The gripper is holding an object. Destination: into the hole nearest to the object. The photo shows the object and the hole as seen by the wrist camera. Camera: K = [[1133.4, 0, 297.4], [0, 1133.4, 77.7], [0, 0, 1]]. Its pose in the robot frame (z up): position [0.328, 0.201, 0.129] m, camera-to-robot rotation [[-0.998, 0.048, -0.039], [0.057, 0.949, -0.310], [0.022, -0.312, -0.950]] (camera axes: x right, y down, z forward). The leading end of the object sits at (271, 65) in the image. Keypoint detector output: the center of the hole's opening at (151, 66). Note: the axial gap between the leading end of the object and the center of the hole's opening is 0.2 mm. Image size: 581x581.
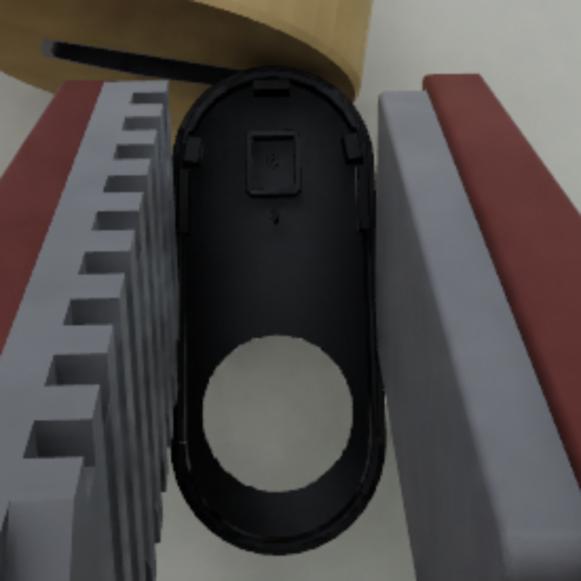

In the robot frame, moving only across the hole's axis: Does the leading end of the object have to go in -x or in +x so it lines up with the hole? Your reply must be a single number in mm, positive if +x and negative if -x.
9
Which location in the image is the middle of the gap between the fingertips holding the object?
(274, 216)
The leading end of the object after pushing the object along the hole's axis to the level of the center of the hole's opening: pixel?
(271, 62)
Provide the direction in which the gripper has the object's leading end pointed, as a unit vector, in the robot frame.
[-0.03, -1.00, 0.06]
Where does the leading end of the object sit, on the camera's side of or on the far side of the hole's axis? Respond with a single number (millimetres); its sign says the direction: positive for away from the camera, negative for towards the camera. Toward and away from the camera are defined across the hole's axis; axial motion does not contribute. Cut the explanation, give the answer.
-6
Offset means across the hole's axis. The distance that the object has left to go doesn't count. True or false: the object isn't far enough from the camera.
True
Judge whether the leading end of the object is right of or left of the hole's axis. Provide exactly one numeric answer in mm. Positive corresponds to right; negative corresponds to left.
9
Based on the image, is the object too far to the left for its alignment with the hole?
No
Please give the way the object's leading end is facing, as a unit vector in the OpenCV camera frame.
[-0.02, -0.97, 0.26]
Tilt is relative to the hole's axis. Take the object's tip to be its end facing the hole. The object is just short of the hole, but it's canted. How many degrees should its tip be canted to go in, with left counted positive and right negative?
-11°
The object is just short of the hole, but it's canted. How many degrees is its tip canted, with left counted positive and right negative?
+11°
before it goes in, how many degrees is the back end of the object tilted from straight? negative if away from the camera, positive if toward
-2°
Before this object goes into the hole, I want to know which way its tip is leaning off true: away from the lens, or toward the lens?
Toward the lens
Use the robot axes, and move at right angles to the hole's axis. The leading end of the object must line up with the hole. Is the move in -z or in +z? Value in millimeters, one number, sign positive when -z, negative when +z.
5
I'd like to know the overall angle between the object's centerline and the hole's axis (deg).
11
